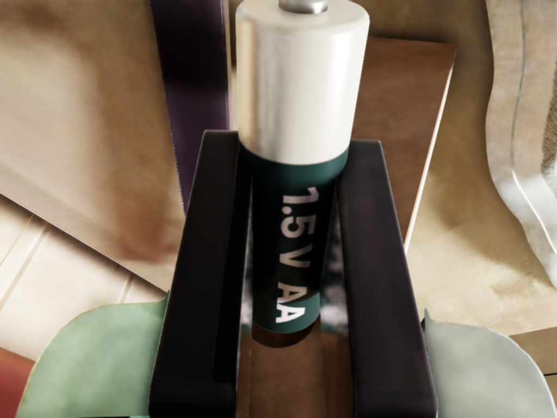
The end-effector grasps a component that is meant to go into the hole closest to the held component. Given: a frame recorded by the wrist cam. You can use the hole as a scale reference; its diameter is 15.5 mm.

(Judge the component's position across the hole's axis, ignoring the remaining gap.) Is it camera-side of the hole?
Yes.

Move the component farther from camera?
Yes

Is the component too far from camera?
No

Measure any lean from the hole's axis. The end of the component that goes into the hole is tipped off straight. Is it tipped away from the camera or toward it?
toward

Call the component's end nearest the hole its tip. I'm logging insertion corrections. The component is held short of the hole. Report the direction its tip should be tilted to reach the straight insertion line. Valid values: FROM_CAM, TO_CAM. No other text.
FROM_CAM

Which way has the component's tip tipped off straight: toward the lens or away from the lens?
Toward the lens, by 7°.

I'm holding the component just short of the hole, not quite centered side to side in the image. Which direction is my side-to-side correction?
Leftward.

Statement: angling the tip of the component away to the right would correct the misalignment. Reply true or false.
true

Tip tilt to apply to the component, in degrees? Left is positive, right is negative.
-9°

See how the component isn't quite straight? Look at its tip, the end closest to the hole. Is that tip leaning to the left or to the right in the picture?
Left
